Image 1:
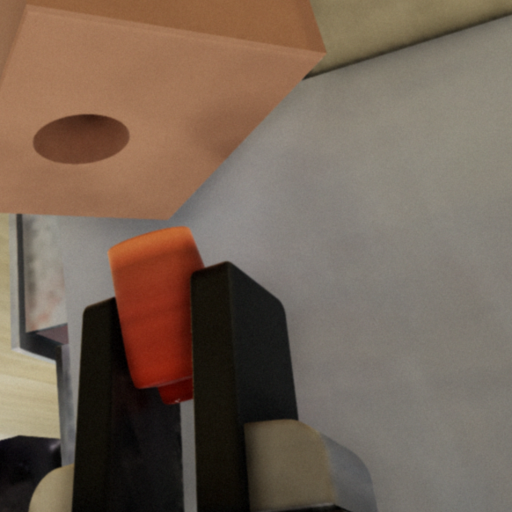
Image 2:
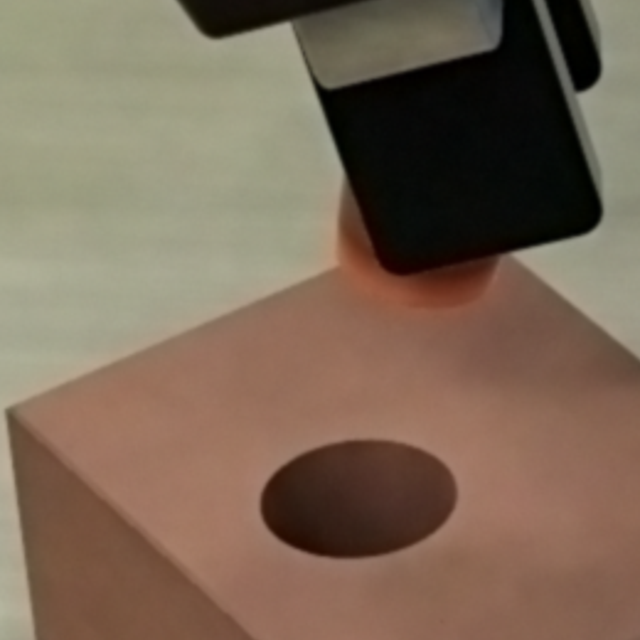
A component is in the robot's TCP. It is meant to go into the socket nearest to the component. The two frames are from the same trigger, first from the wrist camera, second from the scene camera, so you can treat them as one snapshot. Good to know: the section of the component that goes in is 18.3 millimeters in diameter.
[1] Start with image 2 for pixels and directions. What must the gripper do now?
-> Tilt the component's tail end 15 degrees left, pivoting on its leading end. Shift the component 7 mm left and 7 mm toward the camera. Then push it straight in.
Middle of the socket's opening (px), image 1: [81, 140]
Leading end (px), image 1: [148, 239]
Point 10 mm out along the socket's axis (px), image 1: [86, 186]
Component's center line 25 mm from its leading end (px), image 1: [187, 378]
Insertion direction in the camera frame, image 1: [-0.13, -0.86, 0.49]
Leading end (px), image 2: [414, 262]
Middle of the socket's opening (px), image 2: [358, 498]
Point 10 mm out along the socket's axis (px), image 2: [350, 414]
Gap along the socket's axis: 22 mm
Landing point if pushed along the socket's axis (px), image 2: [431, 446]
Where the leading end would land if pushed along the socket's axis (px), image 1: [134, 137]
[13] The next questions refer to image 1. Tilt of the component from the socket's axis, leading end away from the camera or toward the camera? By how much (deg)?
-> Toward, 12 degrees
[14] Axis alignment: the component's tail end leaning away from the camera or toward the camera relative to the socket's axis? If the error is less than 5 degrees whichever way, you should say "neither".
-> Away
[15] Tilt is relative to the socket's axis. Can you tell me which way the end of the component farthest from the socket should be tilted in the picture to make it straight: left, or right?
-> Left
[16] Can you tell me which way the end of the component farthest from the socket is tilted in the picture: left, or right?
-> Right
